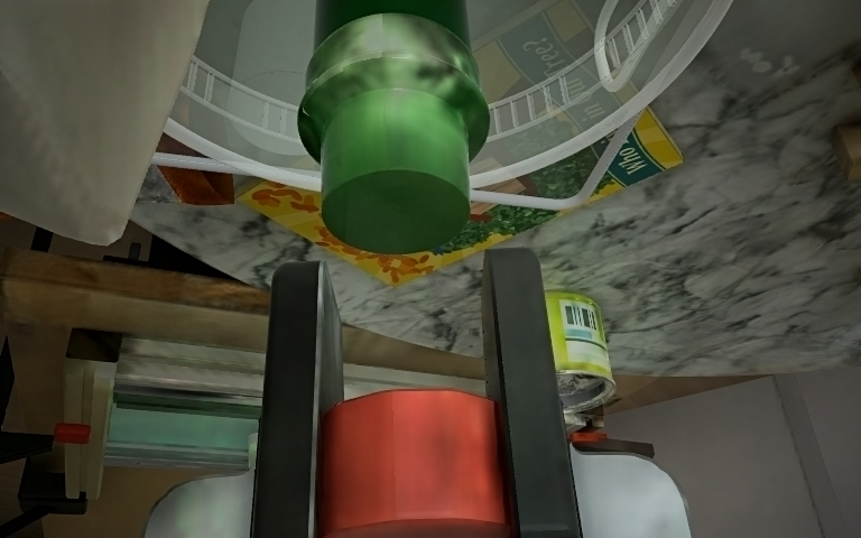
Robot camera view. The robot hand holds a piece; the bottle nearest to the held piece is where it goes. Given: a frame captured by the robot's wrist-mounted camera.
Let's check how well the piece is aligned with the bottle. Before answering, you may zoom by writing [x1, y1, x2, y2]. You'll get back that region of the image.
[190, 8, 720, 538]
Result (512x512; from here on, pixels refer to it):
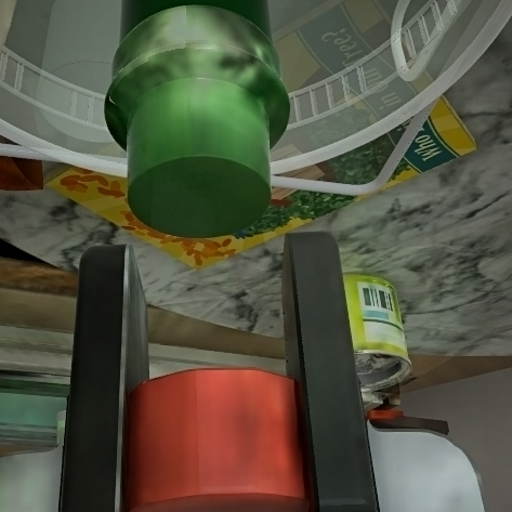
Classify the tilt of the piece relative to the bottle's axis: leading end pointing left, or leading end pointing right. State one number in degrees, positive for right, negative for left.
0
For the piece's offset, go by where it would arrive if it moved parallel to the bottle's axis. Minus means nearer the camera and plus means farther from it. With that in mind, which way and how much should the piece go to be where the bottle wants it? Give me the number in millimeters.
-7 mm
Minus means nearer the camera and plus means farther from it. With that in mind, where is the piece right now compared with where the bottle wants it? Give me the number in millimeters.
+7 mm
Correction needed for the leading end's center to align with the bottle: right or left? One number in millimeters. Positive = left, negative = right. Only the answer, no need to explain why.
1
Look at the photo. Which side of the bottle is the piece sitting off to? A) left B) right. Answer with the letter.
B
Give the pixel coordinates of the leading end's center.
(216, 399)
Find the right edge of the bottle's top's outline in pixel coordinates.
(272, 199)
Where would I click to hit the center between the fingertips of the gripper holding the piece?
(212, 270)
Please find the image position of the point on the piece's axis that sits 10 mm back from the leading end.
(219, 477)
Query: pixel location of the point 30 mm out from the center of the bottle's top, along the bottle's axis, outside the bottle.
(206, 408)
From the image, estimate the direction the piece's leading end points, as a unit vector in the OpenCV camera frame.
[-0.04, -0.86, 0.51]
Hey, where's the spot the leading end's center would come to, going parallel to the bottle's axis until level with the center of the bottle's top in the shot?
(210, 229)
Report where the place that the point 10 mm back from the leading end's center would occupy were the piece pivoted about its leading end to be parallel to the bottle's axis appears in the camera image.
(219, 477)
